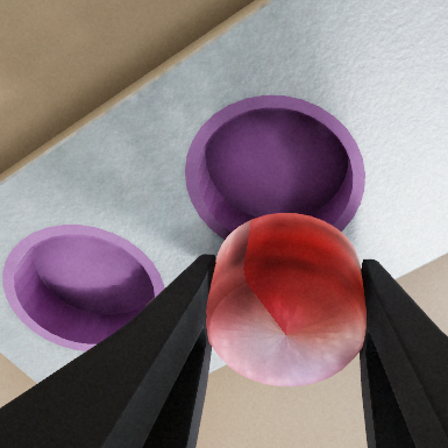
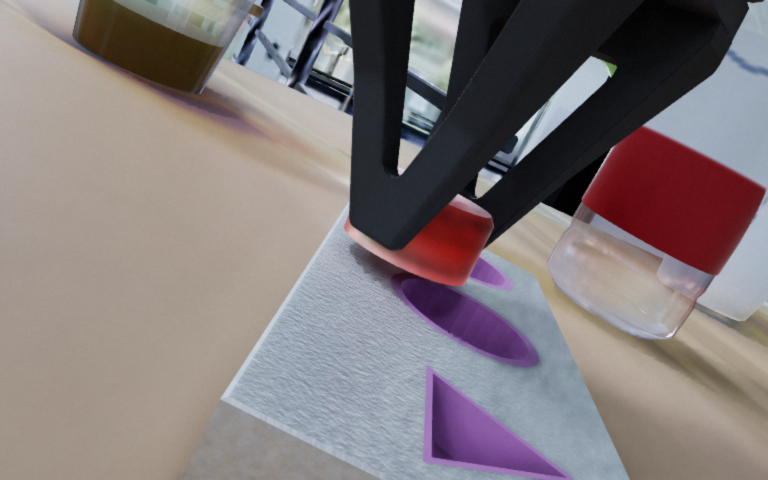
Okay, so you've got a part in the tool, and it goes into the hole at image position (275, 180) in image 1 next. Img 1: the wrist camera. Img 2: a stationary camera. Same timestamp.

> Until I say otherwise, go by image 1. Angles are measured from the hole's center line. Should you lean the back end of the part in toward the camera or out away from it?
toward

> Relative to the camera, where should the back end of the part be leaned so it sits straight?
Toward the camera

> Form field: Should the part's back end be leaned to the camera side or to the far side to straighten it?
The back end should be leaned 3° to the camera side.

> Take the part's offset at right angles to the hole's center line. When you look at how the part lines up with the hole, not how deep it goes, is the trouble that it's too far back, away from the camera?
Yes

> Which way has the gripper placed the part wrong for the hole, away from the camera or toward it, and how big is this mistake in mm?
Away from the camera, 20.5 mm.

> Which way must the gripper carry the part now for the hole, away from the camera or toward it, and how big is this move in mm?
Toward the camera, 20.5 mm.

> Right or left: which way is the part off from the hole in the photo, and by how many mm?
Right, 3.6 mm

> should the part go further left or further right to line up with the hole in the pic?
further left
